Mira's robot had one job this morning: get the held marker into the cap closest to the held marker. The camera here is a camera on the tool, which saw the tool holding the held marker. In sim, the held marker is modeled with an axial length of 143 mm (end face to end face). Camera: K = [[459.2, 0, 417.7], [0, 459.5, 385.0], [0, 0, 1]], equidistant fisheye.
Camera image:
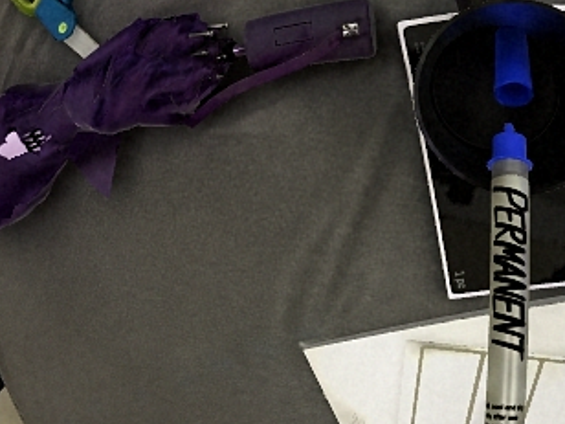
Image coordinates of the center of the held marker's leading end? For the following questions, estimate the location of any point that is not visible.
(508, 123)

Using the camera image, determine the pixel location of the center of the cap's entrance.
(513, 94)

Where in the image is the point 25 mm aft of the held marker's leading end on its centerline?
(509, 177)

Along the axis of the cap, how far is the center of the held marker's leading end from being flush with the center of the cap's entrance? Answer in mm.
28.2 mm

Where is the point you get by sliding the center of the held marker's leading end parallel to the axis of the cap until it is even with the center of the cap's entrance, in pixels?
(507, 78)

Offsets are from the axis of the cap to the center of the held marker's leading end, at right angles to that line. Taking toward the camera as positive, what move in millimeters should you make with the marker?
-10.1 mm

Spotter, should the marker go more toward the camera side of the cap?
No

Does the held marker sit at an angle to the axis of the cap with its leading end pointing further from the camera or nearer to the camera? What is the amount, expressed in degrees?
nearer, 11 degrees

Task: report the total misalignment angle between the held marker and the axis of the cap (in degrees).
11 degrees
